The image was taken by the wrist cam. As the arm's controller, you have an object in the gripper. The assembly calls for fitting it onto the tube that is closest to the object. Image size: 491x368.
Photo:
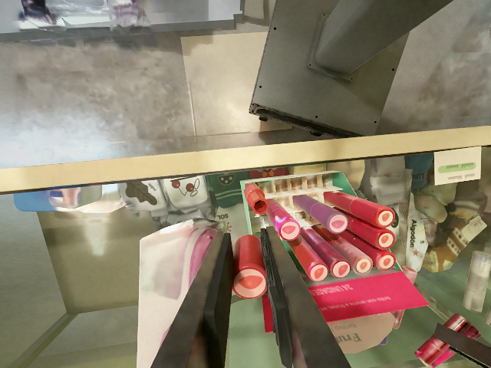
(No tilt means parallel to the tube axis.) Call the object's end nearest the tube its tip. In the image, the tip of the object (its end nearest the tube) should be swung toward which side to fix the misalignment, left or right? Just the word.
left
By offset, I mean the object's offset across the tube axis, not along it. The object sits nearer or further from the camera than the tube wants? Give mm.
Further, 13.1 mm.
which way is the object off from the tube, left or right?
left
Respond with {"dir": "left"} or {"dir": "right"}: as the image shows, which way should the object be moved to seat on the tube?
{"dir": "right"}
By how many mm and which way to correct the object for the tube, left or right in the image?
16.3 mm right
